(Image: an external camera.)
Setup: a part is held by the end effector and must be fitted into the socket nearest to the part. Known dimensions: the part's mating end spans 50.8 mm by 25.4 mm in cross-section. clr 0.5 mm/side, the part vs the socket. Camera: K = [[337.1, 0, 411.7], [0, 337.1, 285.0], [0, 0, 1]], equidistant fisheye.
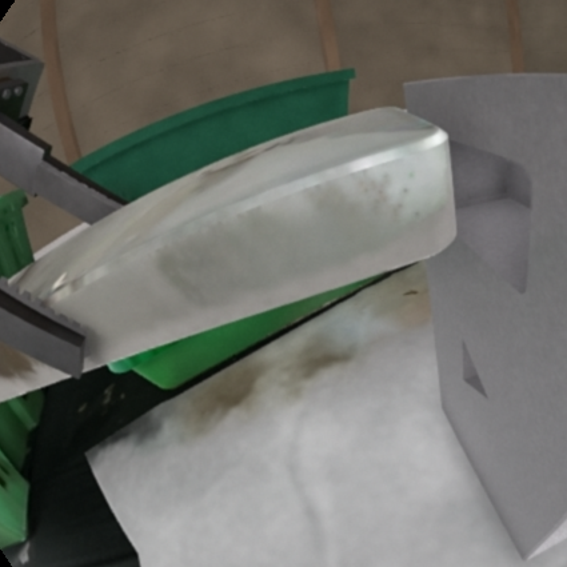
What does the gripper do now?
Tilt the part's rear end 3° towards the camera, pivoting on its leading end. Turn it 6° counterclockwise, as seen from its rear end. Move the part 11 mm down in the image and 9 mm towards the camera. Then slide it straight in.
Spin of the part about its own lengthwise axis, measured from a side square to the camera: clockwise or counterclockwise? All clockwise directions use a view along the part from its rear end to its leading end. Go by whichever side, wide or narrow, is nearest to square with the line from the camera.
Clockwise
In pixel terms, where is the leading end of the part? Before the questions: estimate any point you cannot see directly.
(426, 161)
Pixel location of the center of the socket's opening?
(465, 197)
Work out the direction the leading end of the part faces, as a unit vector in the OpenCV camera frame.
[0.94, -0.30, 0.15]
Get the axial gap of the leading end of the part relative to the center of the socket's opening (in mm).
5 mm
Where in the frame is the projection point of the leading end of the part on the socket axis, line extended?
(447, 200)
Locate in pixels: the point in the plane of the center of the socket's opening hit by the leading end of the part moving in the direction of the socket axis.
(442, 158)
